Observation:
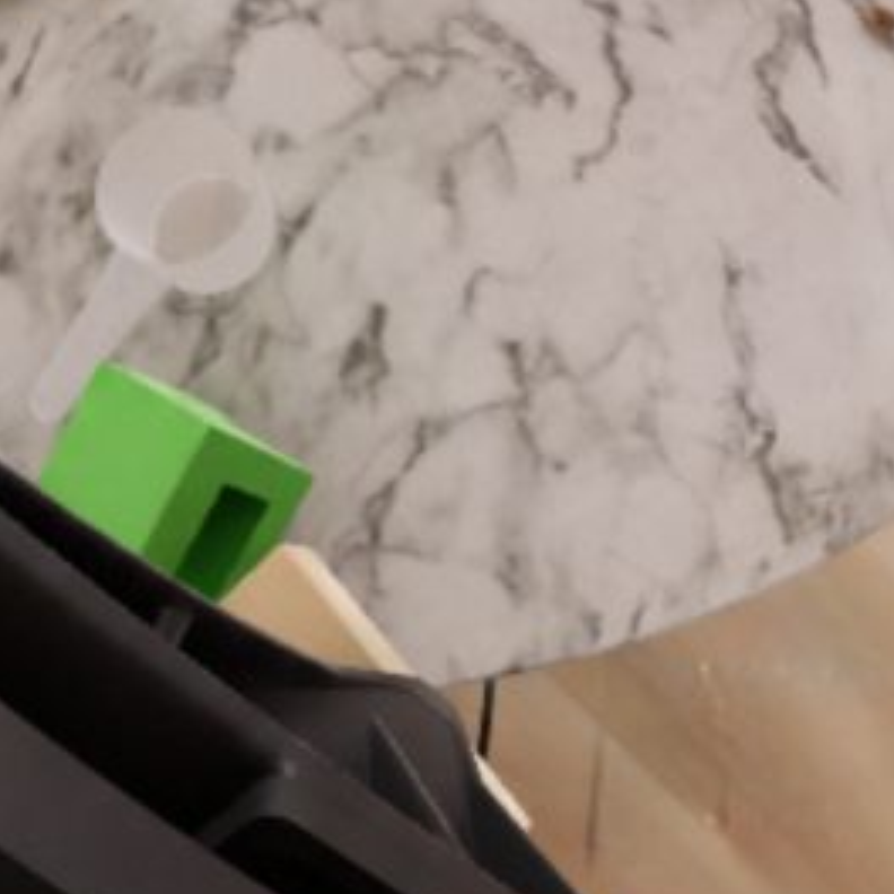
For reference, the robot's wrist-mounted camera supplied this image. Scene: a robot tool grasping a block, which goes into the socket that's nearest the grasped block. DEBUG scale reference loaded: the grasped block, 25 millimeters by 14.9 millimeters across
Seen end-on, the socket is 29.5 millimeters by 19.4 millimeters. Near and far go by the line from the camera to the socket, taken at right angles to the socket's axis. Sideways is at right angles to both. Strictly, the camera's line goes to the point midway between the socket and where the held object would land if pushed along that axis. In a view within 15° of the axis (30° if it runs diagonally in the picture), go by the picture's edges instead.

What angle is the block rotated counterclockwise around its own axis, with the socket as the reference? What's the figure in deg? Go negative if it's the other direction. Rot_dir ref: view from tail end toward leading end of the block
1
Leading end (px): (255,583)
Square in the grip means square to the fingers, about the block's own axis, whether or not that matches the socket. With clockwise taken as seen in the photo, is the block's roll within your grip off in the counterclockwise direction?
No
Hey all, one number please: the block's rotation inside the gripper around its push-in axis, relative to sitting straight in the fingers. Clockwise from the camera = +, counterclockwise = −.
8°
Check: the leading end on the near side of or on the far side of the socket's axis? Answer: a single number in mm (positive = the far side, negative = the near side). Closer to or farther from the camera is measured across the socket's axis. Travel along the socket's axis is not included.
-4
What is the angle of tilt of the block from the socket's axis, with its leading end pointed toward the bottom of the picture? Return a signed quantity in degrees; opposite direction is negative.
-15
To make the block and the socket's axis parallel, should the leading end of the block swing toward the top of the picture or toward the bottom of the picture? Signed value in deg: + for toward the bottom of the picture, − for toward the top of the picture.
15
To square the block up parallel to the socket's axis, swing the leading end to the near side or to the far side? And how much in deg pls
Far side, 12°
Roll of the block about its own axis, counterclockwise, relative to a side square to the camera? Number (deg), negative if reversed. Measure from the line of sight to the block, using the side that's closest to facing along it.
21
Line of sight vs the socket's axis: 56°
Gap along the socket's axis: 16 mm
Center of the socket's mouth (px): (216,549)
